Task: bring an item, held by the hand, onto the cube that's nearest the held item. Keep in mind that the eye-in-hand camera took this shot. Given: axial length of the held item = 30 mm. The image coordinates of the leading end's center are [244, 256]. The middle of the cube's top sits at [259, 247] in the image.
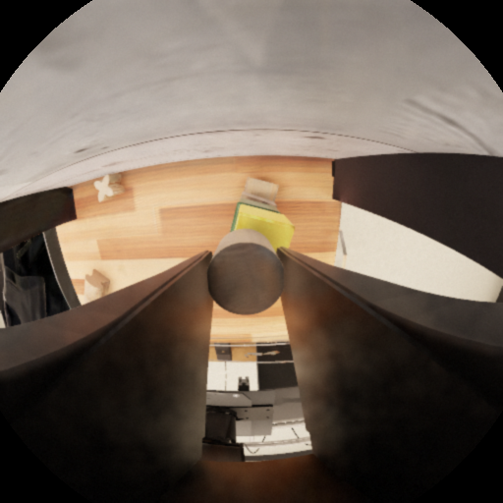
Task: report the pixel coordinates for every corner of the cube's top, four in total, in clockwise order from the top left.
[238, 211], [296, 226], [278, 278], [225, 267]
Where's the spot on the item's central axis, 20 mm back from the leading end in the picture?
[245, 271]
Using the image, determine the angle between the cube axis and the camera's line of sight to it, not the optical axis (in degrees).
20
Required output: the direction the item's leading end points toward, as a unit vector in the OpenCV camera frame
[-0.04, -0.26, 0.96]
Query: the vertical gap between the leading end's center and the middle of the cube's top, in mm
2
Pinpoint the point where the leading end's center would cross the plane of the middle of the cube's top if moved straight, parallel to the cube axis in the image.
[244, 255]
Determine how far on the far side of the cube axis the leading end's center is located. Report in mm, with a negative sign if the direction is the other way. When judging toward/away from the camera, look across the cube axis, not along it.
+4
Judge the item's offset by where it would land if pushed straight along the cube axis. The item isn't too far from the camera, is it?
Yes, it is.
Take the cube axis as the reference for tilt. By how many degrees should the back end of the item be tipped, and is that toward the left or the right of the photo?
2°, toward the left.
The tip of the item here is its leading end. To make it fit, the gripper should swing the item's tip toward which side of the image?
Right
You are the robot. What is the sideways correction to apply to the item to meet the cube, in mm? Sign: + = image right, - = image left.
+8 mm
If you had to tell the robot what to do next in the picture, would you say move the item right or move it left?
I'd say move it right.
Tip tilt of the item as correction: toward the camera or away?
As correction, the tip should be tilted 6° toward the camera.
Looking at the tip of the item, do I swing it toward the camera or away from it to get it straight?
Toward
